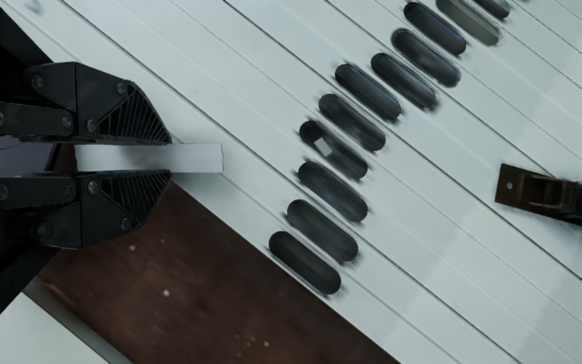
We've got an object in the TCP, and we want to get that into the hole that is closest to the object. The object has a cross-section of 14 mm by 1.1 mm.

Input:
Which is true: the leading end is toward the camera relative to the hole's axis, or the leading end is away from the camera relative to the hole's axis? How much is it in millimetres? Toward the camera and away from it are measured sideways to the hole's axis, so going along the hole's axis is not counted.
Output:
Away, 9 mm

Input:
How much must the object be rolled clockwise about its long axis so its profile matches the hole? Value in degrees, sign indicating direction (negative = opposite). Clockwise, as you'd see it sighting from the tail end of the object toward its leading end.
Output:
25.3

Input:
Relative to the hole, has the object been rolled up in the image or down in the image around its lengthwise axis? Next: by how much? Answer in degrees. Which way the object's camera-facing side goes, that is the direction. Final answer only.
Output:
Down, 25.3°

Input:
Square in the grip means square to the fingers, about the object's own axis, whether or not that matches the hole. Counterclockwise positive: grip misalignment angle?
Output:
+11.2°

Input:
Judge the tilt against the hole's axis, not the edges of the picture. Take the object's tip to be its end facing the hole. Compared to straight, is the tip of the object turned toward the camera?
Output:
No

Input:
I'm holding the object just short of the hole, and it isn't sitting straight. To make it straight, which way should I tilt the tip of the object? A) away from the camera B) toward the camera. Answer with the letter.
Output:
B

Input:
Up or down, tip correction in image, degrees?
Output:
Up 12.2°

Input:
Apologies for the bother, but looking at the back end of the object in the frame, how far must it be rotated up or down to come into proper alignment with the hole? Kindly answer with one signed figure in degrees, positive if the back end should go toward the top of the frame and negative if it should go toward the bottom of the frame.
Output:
-12.2°

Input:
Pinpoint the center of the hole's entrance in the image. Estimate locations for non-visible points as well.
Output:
[55, 156]

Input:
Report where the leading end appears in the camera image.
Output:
[76, 158]

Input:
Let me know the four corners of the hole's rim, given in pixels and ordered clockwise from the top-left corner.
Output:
[58, 137], [63, 140], [51, 174], [47, 172]

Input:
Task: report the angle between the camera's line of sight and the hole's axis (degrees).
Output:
61.9°

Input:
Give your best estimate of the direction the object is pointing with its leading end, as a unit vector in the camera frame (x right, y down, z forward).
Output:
[-0.99, 0.00, 0.10]

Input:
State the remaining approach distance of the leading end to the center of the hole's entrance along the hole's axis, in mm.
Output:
5 mm

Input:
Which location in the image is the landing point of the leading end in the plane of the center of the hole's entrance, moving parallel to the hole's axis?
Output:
[65, 156]
